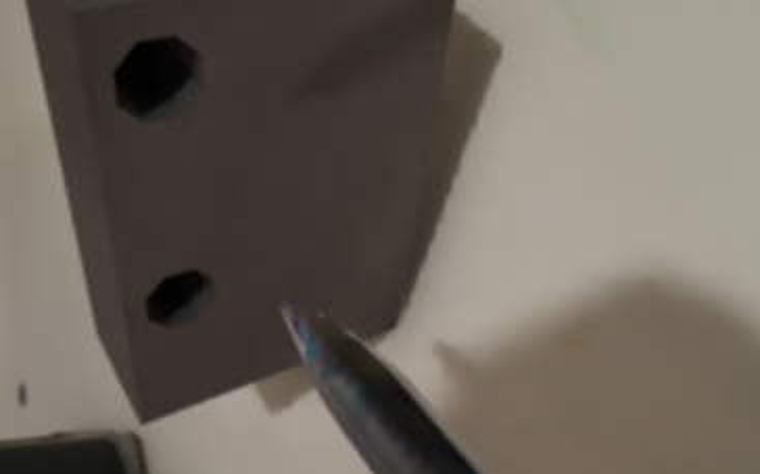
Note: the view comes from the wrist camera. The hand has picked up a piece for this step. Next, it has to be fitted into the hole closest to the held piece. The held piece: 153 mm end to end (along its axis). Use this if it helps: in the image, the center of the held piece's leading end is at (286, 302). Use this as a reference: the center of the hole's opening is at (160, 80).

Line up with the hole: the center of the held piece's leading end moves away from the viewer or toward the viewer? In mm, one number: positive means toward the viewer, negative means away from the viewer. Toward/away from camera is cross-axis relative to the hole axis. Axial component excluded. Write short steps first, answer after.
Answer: Leading end at (286, 302), hole at (160, 80)
Gap along the axis ≈ 31.6 mm
Pushed straight in, it lands at (174, 144)
Its miss has a component of 60.0 px away from the viewer
Scale that way ≈ 6.75 px/mm
Offset = 60.0 / 6.75 = 8.9 mm
Answer: 8.9

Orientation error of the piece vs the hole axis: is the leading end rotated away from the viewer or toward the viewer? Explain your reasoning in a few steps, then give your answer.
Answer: If it were straight, the piece would be seen about 52° from end-on
It's seen about 45° from end-on
Its tail end leans 52 - 45 = 7° toward the viewer, so its leading end points away from the viewer
Answer: Away

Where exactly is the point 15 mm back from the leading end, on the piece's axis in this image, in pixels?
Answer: (358, 385)

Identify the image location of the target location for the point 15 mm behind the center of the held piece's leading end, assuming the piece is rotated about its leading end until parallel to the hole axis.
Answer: (356, 401)
